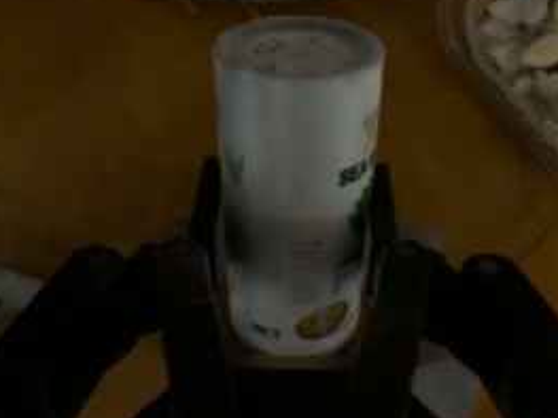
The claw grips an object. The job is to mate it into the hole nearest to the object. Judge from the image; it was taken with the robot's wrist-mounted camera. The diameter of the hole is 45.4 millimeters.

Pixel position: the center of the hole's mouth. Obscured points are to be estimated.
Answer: (296, 306)

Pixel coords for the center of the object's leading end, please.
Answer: (294, 313)

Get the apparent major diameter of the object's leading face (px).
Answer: 129 px

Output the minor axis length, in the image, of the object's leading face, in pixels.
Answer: 92 px

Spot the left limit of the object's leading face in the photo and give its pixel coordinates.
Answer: (230, 312)

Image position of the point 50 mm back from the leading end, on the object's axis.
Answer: (296, 184)

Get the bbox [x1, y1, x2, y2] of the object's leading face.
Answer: [230, 270, 358, 363]

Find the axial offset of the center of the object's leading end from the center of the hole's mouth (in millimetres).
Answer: 1.6 mm

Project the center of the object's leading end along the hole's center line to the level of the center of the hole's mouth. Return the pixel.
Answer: (294, 317)

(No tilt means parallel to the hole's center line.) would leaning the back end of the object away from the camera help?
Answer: yes

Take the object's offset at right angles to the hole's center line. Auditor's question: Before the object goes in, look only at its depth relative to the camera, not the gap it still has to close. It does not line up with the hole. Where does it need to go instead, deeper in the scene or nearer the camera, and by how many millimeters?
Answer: Deeper in the scene, 5.2 mm

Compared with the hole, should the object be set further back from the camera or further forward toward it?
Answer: Further back
